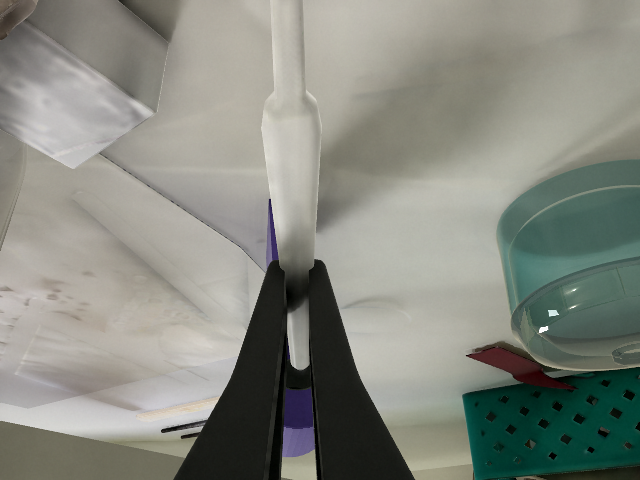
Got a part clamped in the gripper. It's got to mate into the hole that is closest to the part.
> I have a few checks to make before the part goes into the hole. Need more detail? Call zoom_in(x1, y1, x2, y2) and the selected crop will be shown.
zoom_in(230, 310, 370, 450)
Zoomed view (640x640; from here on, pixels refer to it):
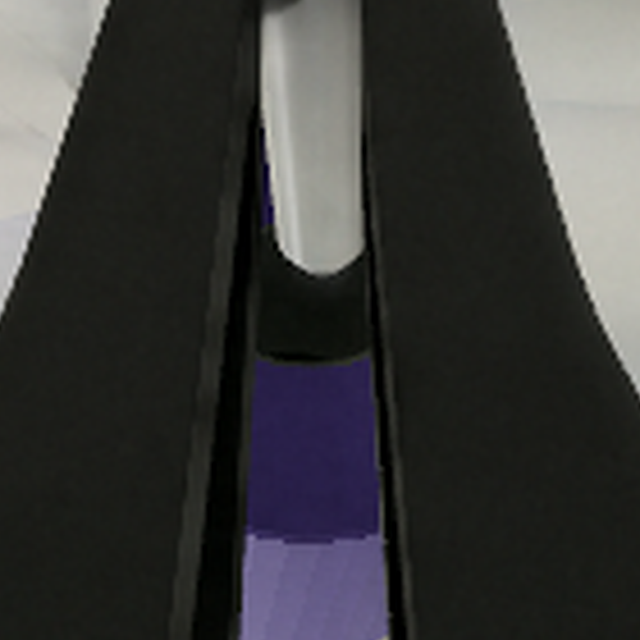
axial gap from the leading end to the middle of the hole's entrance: 13 mm
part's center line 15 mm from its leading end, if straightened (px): (342, 174)
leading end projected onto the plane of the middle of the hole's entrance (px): (309, 318)
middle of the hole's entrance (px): (310, 293)
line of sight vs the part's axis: 26°
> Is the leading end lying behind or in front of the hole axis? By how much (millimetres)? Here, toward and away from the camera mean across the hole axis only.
2 mm in front
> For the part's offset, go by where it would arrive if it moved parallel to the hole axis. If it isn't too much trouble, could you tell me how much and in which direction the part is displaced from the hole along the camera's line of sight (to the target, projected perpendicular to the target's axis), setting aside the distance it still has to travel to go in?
2 mm toward the camera
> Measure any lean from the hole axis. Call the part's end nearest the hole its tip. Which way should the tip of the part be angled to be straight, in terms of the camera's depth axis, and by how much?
Away from the camera, 6°
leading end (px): (323, 258)
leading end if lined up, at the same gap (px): (324, 231)
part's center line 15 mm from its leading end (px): (319, 145)
